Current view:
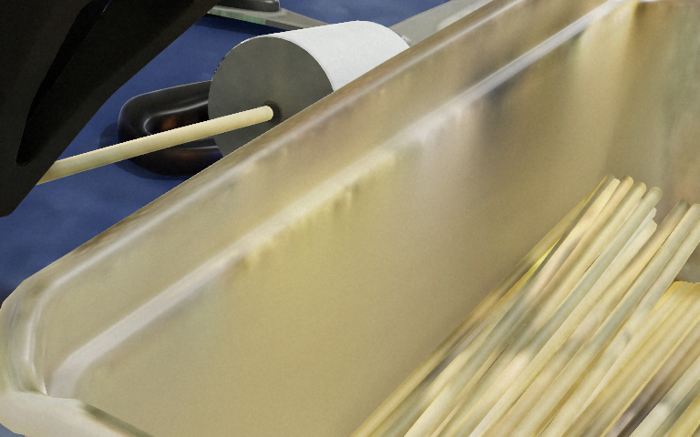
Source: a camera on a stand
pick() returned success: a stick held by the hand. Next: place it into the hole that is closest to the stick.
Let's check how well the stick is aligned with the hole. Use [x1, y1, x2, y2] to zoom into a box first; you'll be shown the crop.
[200, 80, 300, 180]
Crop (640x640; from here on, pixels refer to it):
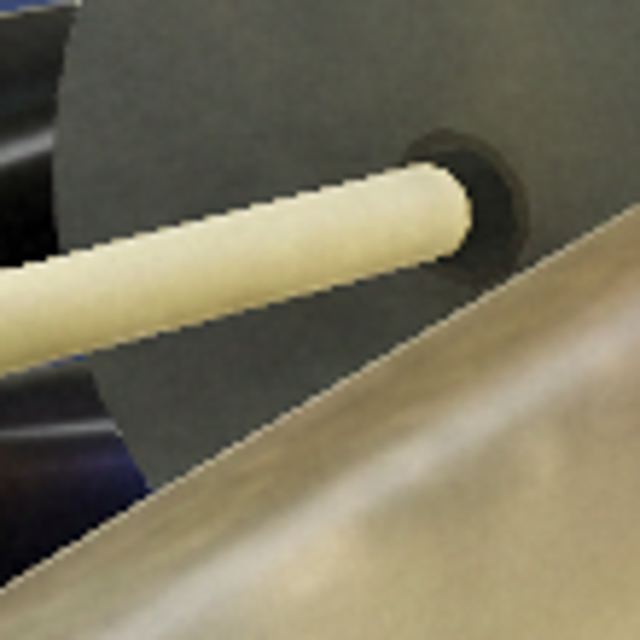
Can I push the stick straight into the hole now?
Yes. It's lined up and straight, so slide it straight in.
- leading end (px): (430, 211)
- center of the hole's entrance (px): (459, 208)
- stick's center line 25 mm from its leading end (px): (78, 310)
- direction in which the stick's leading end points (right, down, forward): [0.50, -0.20, 0.84]
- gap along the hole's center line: 0.3 cm
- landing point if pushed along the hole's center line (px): (464, 203)
